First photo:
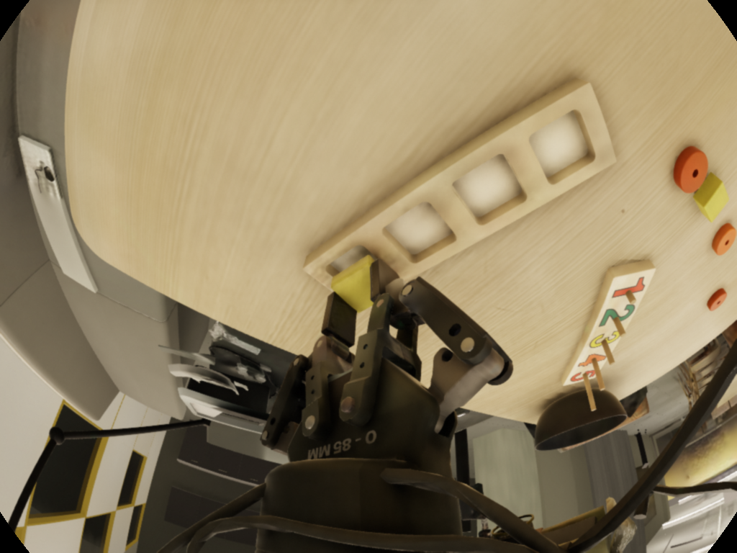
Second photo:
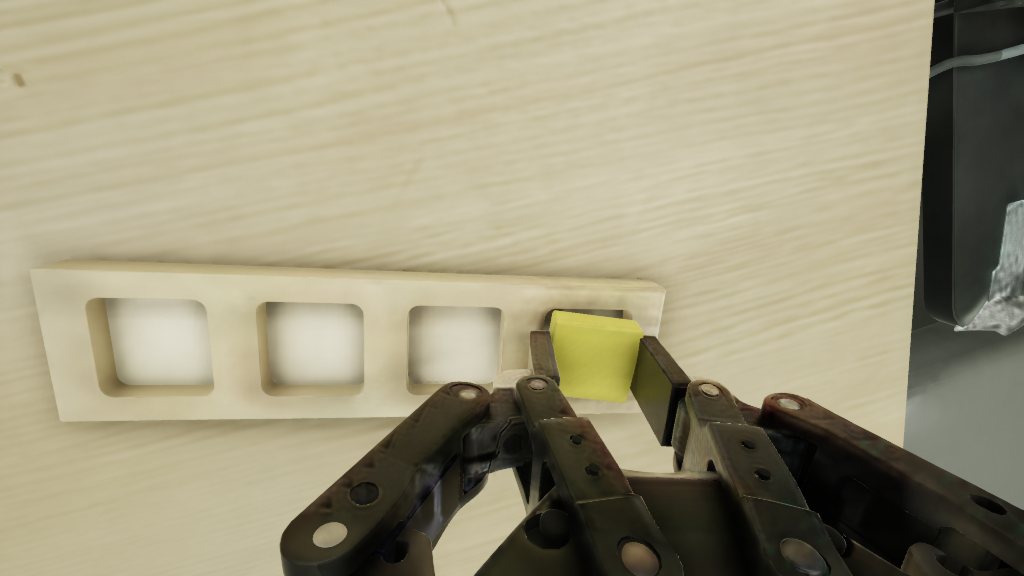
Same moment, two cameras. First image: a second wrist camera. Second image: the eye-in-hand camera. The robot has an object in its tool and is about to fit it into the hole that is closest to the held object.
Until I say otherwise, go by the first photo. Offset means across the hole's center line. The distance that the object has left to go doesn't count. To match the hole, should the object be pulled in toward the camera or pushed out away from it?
Pulled in
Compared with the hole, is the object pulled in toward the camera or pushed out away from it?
Pushed out
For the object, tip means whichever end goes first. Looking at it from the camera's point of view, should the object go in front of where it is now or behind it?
front
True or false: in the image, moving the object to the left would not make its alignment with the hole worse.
True
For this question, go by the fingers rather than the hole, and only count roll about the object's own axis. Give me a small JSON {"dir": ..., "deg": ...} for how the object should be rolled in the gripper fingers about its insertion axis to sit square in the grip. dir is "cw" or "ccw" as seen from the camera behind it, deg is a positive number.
{"dir": "ccw", "deg": 6}
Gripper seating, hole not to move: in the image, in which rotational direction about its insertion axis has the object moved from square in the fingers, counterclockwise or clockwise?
Clockwise
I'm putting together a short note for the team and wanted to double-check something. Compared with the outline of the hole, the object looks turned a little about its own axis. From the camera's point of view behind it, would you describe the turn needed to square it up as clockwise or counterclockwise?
Counterclockwise
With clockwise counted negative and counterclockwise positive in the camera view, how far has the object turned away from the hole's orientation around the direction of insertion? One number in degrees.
-4°
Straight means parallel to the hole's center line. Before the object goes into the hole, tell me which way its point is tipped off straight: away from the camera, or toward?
Away
